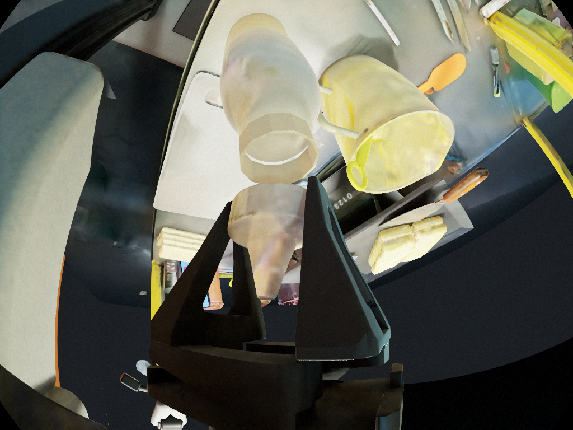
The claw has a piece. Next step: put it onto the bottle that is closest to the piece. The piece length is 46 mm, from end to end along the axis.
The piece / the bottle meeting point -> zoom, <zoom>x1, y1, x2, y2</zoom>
<zoom>180, 60, 440, 320</zoom>
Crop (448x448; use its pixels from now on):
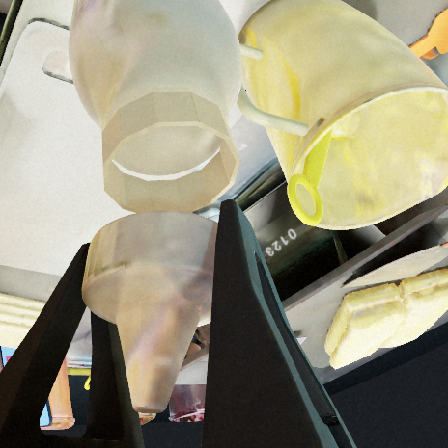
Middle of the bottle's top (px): (171, 174)
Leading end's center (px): (164, 252)
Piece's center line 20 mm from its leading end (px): (161, 315)
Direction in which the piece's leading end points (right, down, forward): [0.01, -0.85, 0.52]
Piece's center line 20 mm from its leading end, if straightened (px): (174, 315)
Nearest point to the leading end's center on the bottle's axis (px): (179, 215)
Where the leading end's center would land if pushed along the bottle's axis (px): (158, 213)
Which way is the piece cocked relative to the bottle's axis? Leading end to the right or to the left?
Right
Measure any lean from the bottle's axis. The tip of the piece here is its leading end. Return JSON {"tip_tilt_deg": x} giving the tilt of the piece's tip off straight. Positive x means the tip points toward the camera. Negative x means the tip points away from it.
{"tip_tilt_deg": -2}
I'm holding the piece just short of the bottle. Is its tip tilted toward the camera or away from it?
Away from the camera.
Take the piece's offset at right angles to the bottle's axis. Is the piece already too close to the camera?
No
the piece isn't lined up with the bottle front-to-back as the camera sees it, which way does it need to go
forward, toward the camera
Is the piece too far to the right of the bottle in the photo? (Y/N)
N
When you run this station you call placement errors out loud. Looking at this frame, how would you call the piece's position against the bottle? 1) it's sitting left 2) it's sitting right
1
